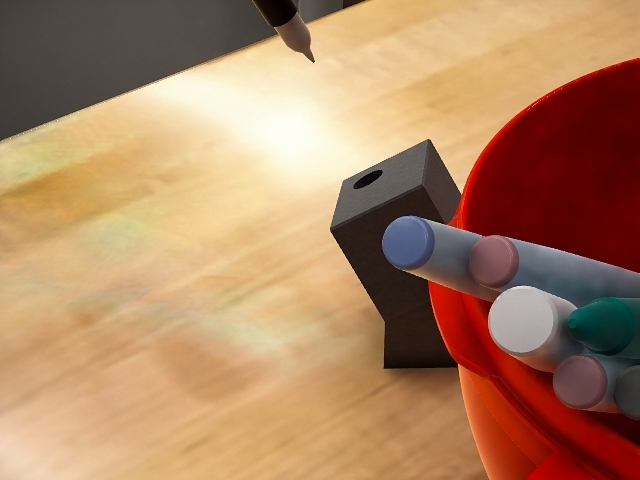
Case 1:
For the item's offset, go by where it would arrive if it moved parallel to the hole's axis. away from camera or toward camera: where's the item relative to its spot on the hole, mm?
toward camera, 4.6 mm
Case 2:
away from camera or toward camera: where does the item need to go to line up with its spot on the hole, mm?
away from camera, 4.6 mm
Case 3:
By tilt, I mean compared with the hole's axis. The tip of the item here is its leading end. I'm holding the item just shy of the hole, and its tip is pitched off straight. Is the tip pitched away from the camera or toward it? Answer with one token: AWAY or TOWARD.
AWAY
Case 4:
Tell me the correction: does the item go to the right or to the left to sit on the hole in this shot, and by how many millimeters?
To the left, 2.9 millimeters
